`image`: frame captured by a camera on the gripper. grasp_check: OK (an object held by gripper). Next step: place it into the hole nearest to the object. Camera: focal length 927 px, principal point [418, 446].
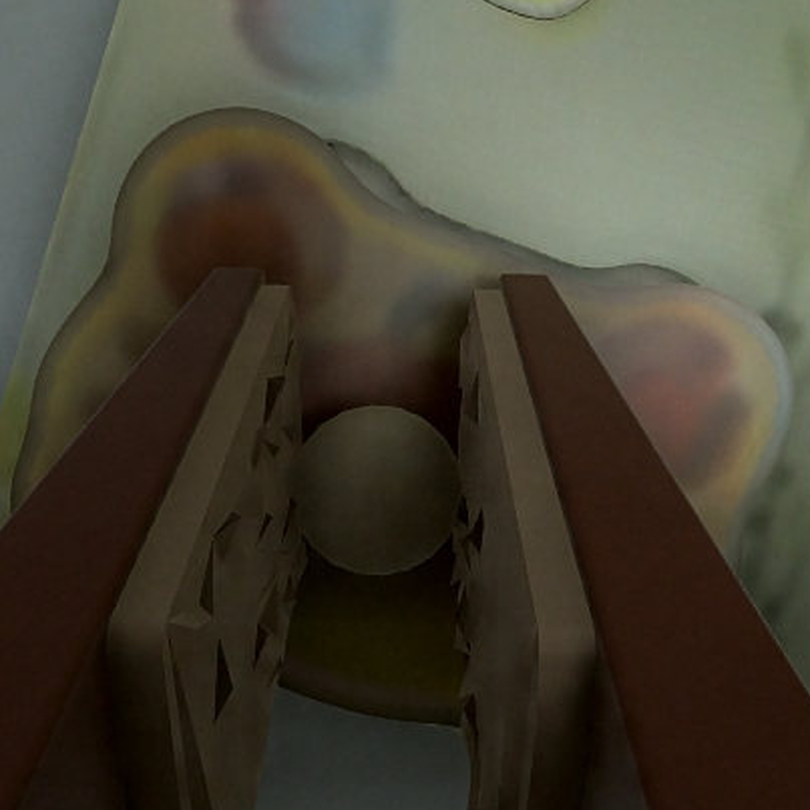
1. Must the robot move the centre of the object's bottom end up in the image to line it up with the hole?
Yes
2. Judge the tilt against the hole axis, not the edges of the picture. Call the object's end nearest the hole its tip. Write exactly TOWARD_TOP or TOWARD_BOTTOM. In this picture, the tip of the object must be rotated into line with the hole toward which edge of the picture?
TOWARD_TOP
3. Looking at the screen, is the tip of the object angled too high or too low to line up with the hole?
Too low
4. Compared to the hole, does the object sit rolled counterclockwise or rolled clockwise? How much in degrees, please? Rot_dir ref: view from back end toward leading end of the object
0°
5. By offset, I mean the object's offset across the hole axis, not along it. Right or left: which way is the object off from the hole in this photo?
It's off to the left.
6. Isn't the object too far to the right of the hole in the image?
No
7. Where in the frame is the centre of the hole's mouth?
[440, 406]
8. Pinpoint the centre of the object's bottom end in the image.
[405, 457]
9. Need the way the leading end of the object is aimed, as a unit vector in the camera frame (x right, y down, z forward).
[-0.02, -0.13, 0.99]
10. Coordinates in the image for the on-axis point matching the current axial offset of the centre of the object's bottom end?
[452, 435]
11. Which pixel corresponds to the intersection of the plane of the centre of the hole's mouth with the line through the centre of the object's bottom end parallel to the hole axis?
[403, 423]
